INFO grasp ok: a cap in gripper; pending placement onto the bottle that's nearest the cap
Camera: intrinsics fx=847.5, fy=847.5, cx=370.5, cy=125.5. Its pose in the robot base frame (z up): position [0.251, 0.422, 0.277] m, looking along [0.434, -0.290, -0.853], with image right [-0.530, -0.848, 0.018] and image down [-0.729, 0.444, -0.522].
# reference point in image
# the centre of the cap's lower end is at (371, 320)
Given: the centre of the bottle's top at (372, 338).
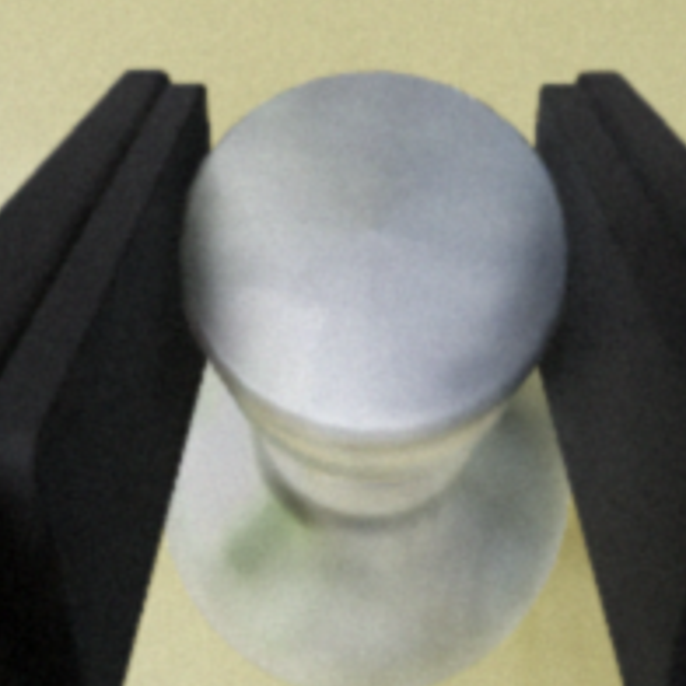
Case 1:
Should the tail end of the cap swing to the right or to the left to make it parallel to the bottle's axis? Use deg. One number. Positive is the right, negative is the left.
0
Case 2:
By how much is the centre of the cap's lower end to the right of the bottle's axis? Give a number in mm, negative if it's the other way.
-0.2
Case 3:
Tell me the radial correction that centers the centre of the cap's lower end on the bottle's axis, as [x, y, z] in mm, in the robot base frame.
[-0.4, 0.0, 0.0]
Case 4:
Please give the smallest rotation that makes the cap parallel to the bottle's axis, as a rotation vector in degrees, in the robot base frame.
[2, 1, 0]
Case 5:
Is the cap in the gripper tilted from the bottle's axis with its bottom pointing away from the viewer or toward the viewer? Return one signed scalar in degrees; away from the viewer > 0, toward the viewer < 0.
2
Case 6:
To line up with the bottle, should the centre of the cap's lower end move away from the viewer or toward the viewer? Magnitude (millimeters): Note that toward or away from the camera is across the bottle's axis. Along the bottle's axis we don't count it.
0.3 mm toward
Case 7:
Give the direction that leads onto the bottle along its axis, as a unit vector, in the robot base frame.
[0.00, 0.00, -1.00]
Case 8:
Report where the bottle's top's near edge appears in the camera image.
(363, 485)
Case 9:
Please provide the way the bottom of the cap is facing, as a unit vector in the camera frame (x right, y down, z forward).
[-0.01, 0.49, 0.87]
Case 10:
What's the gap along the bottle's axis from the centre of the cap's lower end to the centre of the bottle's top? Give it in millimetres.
4.5 mm
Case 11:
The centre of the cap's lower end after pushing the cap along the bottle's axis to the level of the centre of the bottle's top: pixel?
(370, 335)
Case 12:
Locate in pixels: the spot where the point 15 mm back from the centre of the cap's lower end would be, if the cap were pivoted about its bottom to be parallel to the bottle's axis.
(375, 259)
